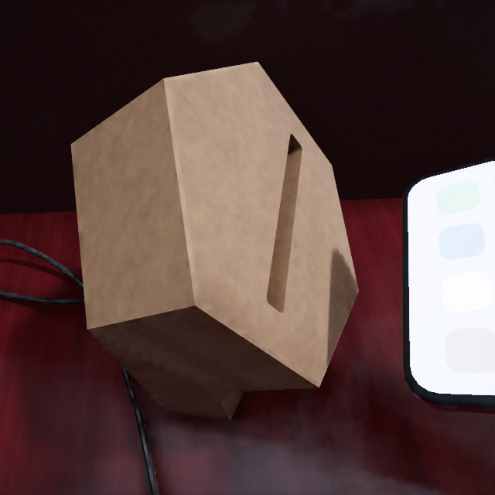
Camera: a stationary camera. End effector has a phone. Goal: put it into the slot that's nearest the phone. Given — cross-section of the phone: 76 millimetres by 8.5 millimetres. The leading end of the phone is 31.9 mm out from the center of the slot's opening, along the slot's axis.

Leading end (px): x=405, y=279
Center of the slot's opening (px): x=287, y=211
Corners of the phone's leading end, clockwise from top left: x=400, y=189, x=408, y=203, x=410, y=393, x=400, y=384
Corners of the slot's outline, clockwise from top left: x=290, y=131, x=302, y=147, x=282, y=315, x=265, y=301
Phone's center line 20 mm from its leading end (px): x=477, y=270
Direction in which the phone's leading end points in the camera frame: [-0.79, 0.17, 0.58]
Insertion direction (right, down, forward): [-0.79, 0.24, 0.56]
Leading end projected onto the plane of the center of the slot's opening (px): x=314, y=297
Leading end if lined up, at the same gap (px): x=374, y=181
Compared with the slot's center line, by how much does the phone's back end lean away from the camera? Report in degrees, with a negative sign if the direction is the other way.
-1.1
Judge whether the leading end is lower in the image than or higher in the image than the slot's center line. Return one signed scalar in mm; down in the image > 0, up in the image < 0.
32.0
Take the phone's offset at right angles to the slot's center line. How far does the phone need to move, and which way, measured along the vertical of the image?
32.0 mm toward the top
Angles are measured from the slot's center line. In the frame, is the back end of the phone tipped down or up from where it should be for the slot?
down
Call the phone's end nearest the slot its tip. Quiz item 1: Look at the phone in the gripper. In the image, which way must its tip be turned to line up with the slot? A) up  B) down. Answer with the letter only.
B
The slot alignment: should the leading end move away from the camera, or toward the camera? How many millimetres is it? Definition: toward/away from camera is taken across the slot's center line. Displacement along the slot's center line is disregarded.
Toward, 3.0 mm
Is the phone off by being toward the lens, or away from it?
Away from the lens, 3.0 mm.
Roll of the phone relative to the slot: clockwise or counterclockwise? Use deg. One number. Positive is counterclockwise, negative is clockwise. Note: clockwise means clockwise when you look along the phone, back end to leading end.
1.6
